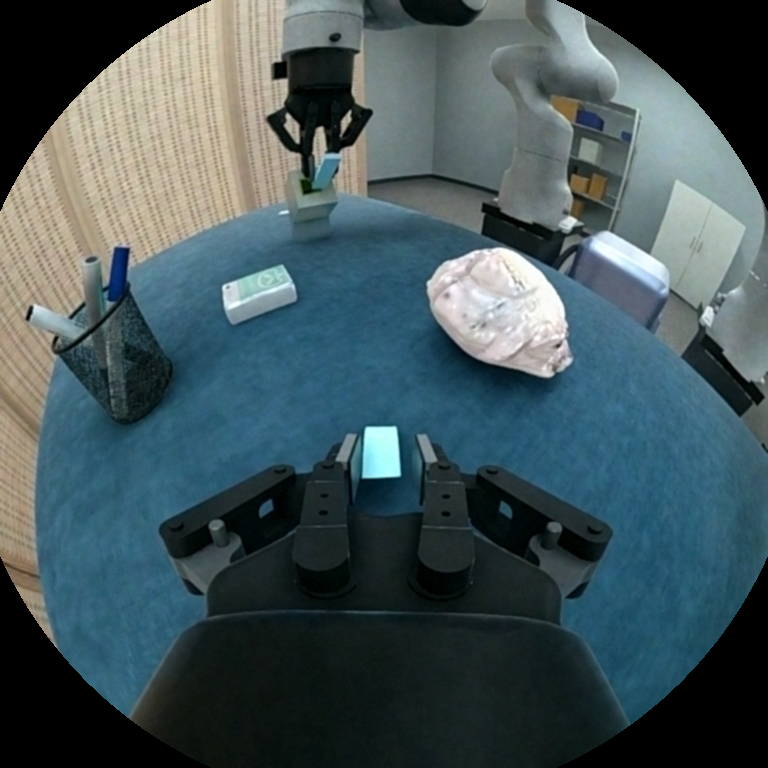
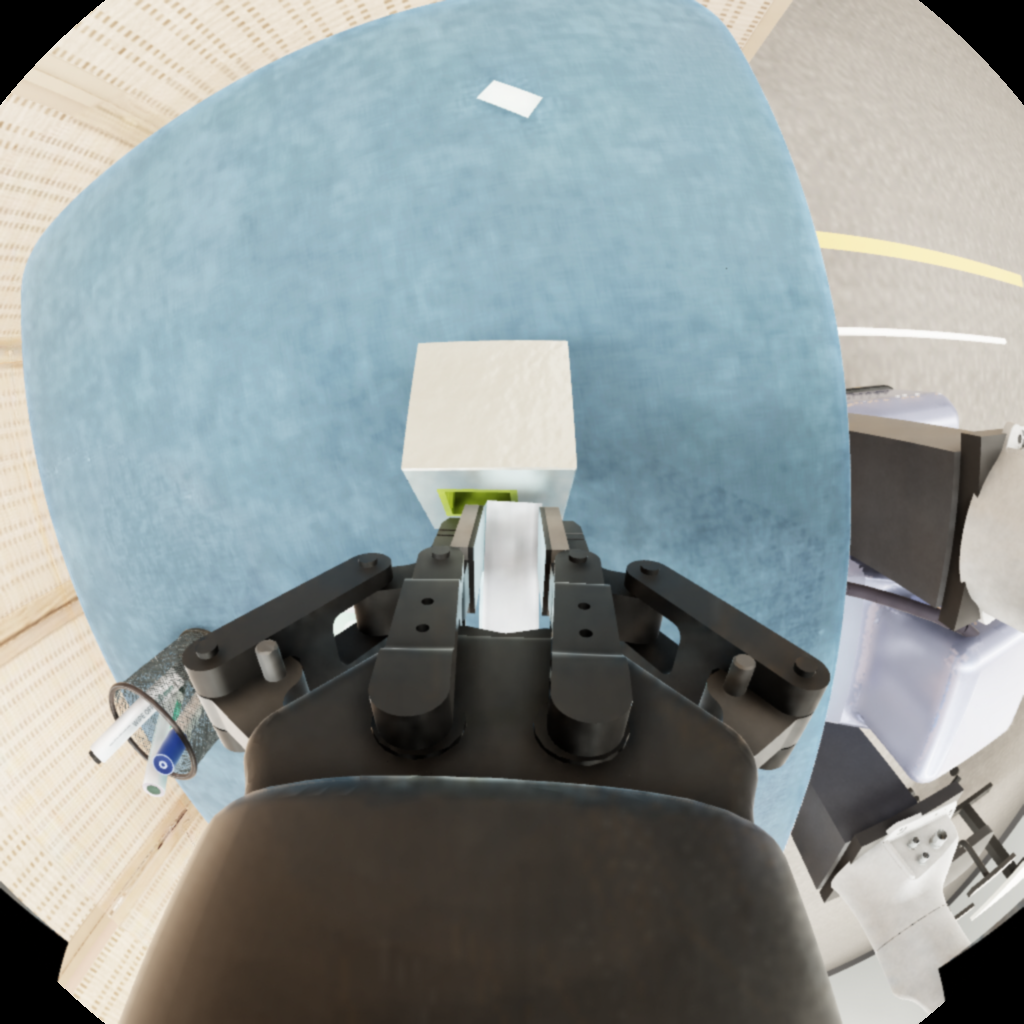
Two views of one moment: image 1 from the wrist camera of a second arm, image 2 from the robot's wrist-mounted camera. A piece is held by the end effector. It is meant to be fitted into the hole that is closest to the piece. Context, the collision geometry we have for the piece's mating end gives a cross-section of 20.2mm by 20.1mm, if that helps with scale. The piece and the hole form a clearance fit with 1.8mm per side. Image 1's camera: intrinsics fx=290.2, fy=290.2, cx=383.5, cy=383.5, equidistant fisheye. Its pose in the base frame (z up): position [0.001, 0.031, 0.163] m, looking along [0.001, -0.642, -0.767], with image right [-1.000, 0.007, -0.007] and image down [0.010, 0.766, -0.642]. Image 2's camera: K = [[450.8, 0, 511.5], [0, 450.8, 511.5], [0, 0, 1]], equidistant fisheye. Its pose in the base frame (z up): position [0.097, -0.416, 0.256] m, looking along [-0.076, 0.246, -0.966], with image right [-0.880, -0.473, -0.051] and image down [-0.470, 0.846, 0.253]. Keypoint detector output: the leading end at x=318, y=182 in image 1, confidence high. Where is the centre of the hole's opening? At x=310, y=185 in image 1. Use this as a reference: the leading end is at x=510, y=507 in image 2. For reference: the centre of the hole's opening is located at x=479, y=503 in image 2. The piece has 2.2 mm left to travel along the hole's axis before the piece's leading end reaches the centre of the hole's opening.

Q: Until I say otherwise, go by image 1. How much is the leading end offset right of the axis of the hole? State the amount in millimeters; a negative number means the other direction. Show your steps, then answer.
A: Leading end at x=318, y=182, hole at x=310, y=185
Gap along the axis ≈ 2.2 mm
Pushed straight in, it lands at x=318, y=183
Its miss has a component of 6.3 px right
Scale that way ≈ 0.72 px/mm
Offset = 6.3 / 0.72 = 8.8 mm
Final answer: 8.8
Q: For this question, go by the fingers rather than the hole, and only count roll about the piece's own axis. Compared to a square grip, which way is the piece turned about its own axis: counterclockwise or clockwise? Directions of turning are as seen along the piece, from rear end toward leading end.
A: Clockwise
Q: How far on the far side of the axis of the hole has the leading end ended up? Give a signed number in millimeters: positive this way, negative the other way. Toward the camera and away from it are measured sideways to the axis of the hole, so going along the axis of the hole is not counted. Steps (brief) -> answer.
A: Image 1: leading end at x=318, y=182, hole at x=310, y=185
Image 2: leading end at x=510, y=507, hole at x=479, y=503
Let g be the gap along the axis, d the offset away from image 1's camera, and s the offset to the right in image 1
s ≈ 8.7 mm
In image 1 it looks 7.9 mm out along the axis: 0.49 g + 0.87 d - 0.02 s = 7.9
In image 2 it looks 1.0 mm out along the axis: 0.93 g - 0.31 d + 0.17 s = 1.0
Solving: g = 2.2 mm, d = 8.1 mm
Final answer: 8.1
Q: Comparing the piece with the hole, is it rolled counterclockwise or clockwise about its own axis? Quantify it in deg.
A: Clockwise, 9 deg
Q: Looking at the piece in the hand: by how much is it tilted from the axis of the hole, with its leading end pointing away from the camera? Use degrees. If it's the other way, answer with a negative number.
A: -1
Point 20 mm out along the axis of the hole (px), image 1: x=313, y=179
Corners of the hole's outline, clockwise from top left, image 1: x=299, y=180, x=316, y=177, x=320, y=191, x=303, y=194
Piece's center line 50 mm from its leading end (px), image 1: x=327, y=164
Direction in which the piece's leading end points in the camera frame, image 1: [-0.41, -0.17, 0.90]
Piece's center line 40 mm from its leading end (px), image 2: x=510, y=616
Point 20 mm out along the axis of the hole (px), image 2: x=478, y=555
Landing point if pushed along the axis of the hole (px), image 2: x=510, y=502
